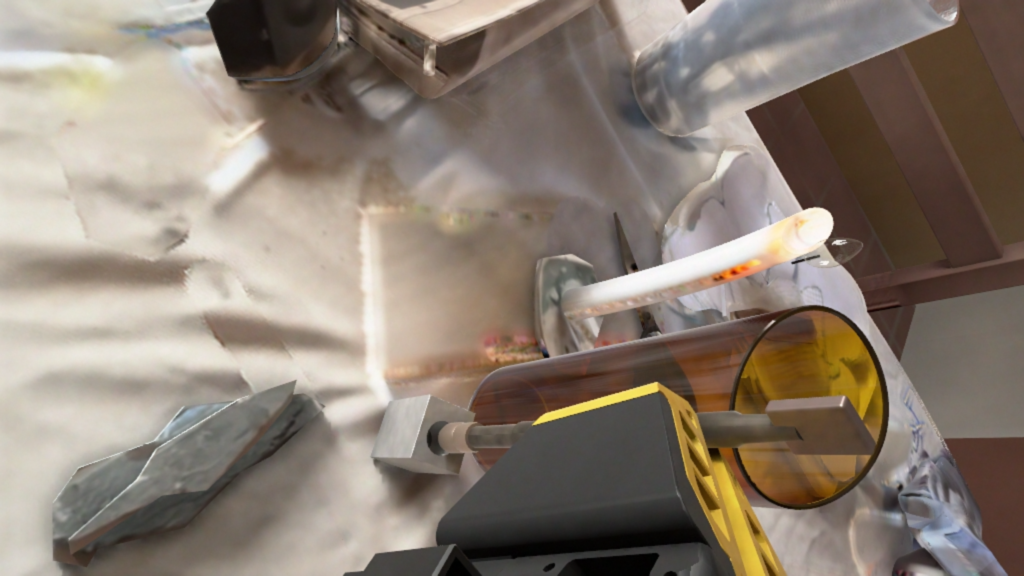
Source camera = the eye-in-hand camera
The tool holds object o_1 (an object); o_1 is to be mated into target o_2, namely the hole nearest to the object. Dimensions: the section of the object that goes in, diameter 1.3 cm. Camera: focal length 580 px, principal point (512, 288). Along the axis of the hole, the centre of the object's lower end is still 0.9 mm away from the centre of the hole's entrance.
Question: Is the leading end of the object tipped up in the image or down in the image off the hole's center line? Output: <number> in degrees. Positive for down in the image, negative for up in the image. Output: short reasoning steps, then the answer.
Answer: Leading end at (446, 438)
50 mm back along its center line: (510, 436)
If it were straight, that would be at (510, 435)
The difference has a component of 0.6 px down in the image
At about 2.69 px/mm, that's 0.6 / 2.69 = 0.2 mm
Its back end leans asin(0.2 / 50) = 0° that way
So: 0
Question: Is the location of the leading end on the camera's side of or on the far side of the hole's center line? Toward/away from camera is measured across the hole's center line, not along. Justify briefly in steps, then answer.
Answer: Leading end at (446, 438), hole at (441, 438)
Gap along the axis ≈ 0.9 mm
Pushed straight in, it lands at (445, 438)
Its miss has a component of 3.7 px away from the camera
Scale that way ≈ 1.95 px/mm
Offset = 3.7 / 1.95 = 1.9 mm
So: Far side
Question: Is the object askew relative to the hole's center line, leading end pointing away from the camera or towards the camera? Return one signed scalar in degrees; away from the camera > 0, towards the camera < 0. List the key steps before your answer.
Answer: Leading end at (446, 438)
50 mm back along its center line: (510, 436)
If it were straight, that would be at (510, 435)
The difference has a component of 0.0 px away from the camera
At about 2.12 px/mm, that's 0.0 / 2.12 = 0.0 mm
Its back end leans asin(0.0 / 50) = 0° that way
So: 0
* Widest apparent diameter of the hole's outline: 35 px
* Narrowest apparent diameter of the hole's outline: 30 px
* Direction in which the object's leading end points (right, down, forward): [-0.58, 0.22, 0.78]
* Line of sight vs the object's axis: 29 deg
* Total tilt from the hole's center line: 0 deg
